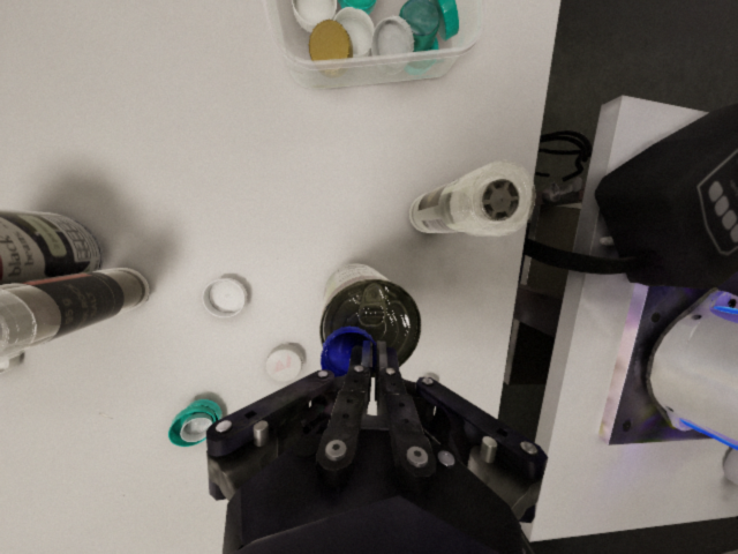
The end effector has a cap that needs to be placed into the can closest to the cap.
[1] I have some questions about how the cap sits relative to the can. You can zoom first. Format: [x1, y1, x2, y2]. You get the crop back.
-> [160, 200, 420, 460]
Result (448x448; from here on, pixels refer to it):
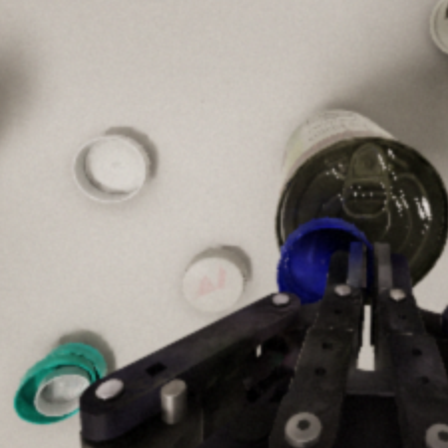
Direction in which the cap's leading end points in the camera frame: [-0.16, -0.16, 0.97]
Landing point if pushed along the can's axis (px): x=325, y=259
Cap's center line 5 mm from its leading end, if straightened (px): x=326, y=266
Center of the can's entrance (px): x=365, y=223
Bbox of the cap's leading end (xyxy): [278, 216, 371, 304]
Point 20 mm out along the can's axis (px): x=374, y=242

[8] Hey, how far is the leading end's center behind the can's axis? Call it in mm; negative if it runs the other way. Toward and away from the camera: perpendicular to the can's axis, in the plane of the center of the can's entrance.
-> 9.3
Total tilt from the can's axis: 0°
